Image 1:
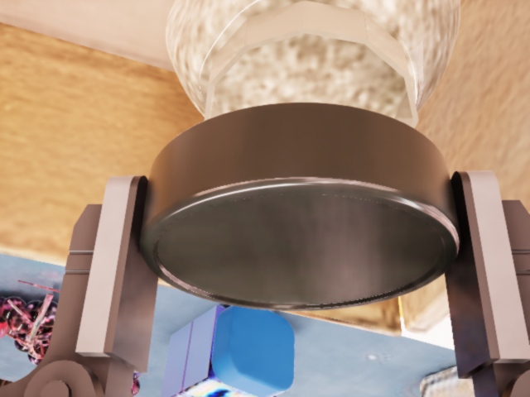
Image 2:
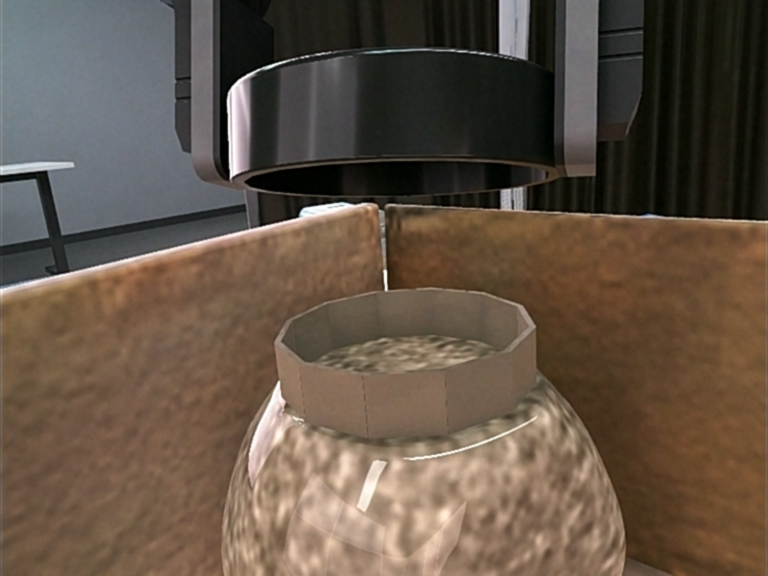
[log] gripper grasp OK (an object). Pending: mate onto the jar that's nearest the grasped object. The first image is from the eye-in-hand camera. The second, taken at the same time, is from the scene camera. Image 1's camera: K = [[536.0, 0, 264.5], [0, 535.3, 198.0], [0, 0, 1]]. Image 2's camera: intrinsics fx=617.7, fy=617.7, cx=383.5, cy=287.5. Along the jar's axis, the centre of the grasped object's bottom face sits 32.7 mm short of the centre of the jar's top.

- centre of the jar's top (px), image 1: (308, 125)
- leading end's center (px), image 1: (296, 195)
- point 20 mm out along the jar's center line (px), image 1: (309, 176)
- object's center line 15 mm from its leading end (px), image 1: (297, 257)
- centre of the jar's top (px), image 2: (403, 322)
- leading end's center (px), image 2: (396, 182)
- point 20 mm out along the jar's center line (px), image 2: (397, 237)
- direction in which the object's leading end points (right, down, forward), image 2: [0.02, 1.00, 0.06]
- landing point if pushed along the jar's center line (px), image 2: (406, 334)
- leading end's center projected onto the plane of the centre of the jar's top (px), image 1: (297, 104)
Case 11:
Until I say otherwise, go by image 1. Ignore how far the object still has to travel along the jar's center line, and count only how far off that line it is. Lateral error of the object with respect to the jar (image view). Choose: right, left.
Left
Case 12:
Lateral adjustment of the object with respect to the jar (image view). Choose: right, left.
Right
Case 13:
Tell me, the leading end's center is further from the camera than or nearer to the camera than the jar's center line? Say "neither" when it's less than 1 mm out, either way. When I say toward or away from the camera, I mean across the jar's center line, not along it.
nearer
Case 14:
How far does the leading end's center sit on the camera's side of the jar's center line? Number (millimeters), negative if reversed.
7
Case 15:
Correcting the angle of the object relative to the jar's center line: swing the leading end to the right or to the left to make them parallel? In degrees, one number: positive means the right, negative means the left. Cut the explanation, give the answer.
1
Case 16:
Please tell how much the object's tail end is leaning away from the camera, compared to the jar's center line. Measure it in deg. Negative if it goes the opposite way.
13
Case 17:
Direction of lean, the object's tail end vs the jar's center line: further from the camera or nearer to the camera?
further
